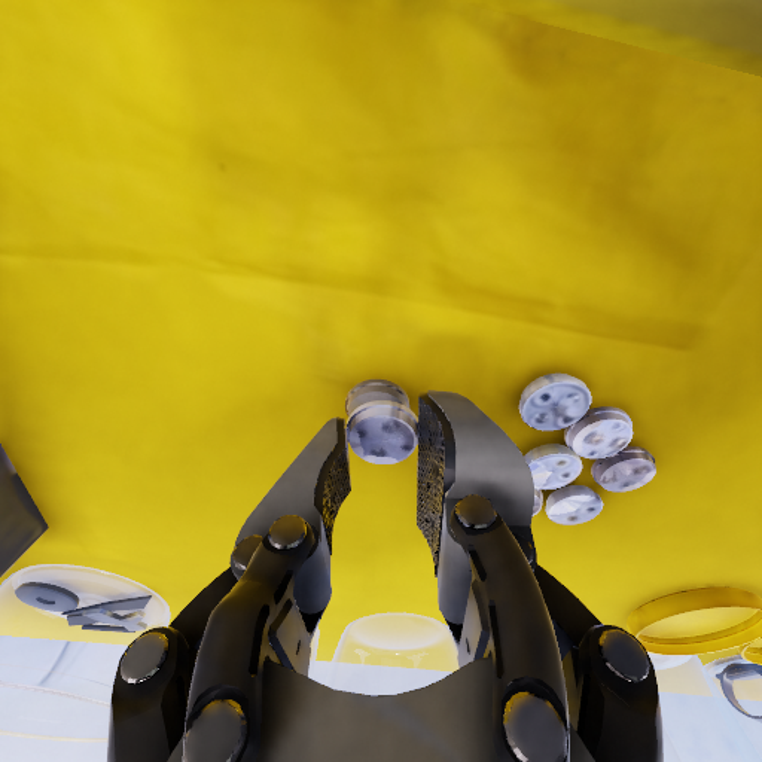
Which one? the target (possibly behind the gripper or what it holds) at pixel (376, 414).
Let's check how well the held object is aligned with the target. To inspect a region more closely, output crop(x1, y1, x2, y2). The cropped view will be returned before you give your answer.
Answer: crop(290, 320, 460, 490)
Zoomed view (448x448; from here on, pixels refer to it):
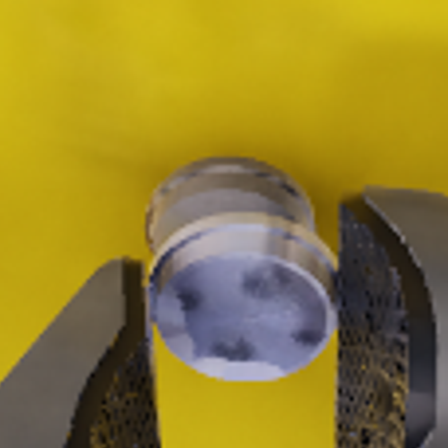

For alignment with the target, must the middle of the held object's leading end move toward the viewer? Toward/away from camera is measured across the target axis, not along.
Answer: No

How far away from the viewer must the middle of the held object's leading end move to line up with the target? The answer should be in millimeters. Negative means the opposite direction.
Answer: 6.6

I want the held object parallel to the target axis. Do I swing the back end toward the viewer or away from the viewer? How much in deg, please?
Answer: 2.0° away

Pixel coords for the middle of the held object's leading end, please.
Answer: (245, 285)

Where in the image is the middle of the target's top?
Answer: (228, 249)

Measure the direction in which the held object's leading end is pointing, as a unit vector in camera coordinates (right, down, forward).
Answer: [0.04, -0.58, 0.82]

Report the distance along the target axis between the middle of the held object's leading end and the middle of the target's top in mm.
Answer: 14.2 mm

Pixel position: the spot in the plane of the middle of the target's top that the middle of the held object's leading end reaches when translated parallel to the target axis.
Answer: (247, 216)

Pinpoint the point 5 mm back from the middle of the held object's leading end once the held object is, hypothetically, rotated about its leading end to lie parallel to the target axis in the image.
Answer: (245, 312)
